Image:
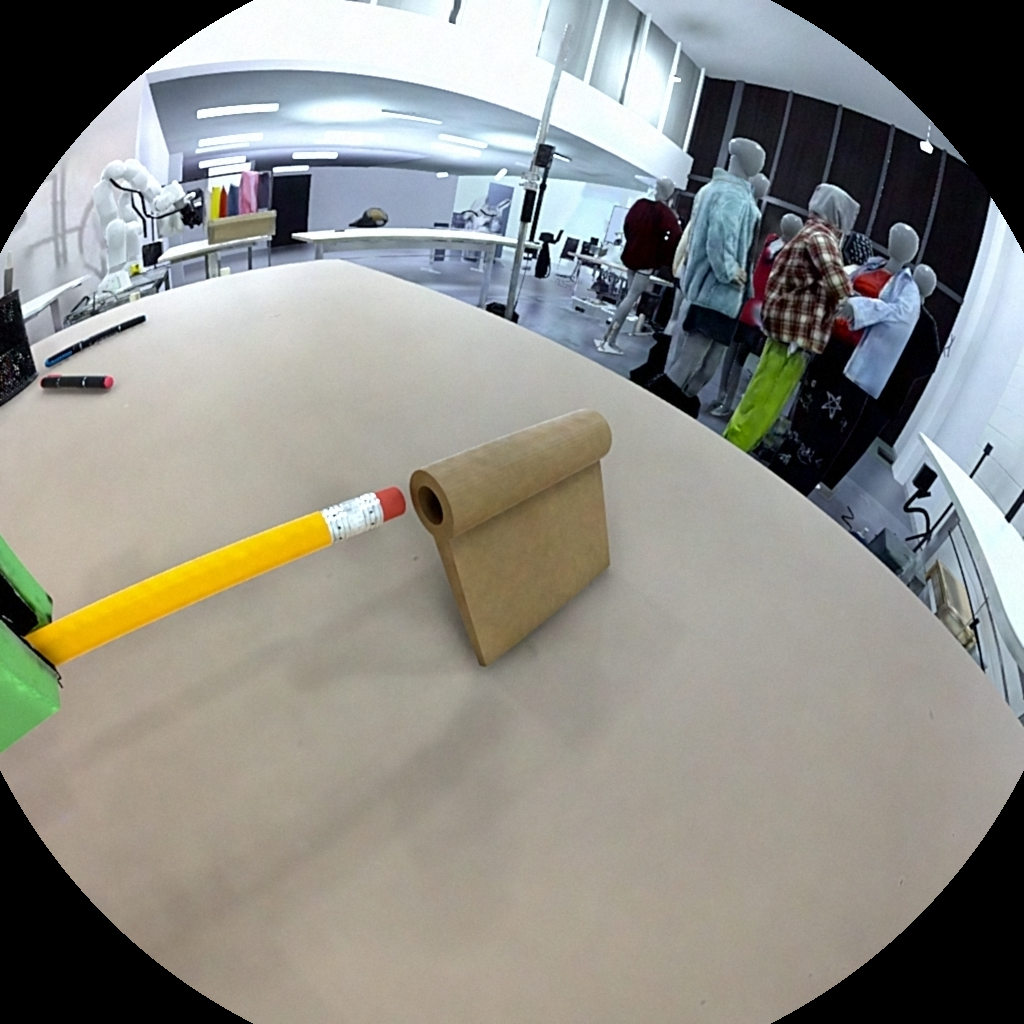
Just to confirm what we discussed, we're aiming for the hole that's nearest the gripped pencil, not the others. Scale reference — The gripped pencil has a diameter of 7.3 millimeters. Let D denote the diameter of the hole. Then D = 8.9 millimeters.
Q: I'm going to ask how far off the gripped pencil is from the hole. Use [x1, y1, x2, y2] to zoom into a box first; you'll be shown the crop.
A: [230, 390, 460, 620]
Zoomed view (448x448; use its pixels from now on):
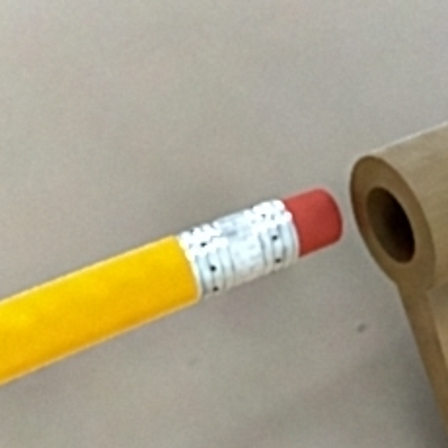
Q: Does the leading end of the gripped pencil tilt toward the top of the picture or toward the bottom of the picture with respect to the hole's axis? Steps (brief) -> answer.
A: Leading end at (329, 214)
30 mm back along its center line: (81, 309)
If it were straight, that would be at (86, 326)
The difference has a component of 16.6 px toward the top of the picture
At about 10.16 px/mm, that's 16.6 / 10.16 = 1.6 mm
Its tail end leans asin(1.6 / 30) = 3° that way, so its leading end points toward the bottom of the picture
Answer: Down
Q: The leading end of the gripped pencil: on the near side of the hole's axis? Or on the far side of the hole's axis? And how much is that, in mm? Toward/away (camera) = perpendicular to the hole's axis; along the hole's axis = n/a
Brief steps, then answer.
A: Leading end at (329, 214), hole at (389, 225)
Gap along the axis ≈ 2.5 mm
Pushed straight in, it lands at (347, 206)
Its miss has a component of 31.3 px to the far side
Scale that way ≈ 3.92 px/mm
Offset = 31.3 / 3.92 = 8.0 mm
Answer: Far side, 8.0 mm
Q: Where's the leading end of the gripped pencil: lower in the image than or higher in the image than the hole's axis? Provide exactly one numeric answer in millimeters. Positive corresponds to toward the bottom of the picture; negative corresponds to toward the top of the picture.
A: -3.8
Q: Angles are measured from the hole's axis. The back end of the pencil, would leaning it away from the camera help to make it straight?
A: Yes
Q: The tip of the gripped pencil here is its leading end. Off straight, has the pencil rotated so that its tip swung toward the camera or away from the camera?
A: Away from the camera
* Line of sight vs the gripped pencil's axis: 63°
